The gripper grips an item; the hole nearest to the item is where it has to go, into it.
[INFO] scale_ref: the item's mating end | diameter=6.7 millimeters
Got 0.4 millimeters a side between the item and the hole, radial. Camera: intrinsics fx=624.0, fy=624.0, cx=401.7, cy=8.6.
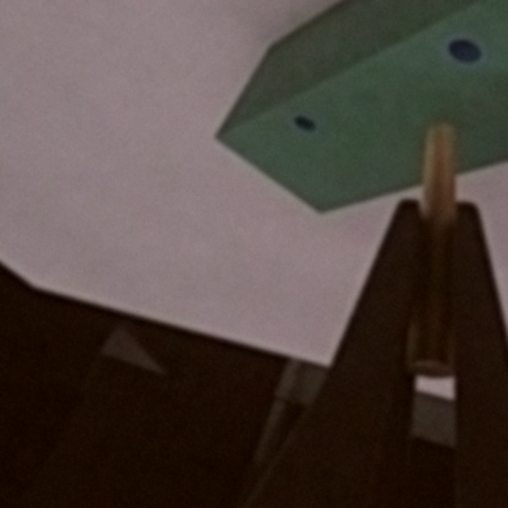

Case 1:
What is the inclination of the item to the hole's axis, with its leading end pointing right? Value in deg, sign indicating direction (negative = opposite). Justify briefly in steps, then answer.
Leading end at (441, 131)
30 mm back along its center line: (435, 295)
If it were straight, that would be at (394, 285)
The difference has a component of 42.1 px right
At about 6.47 px/mm, that's 42.1 / 6.47 = 6.5 mm
Its back end leans asin(6.5 / 30) = 13° that way, so its leading end points left
Answer: -13
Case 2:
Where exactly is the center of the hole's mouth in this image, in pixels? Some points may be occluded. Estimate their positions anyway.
(464, 51)
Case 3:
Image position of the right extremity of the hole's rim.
(481, 56)
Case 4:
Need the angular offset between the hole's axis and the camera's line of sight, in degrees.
49°
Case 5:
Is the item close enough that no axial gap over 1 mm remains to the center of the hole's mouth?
no
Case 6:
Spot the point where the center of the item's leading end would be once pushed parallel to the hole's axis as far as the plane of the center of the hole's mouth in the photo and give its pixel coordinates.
(465, 52)
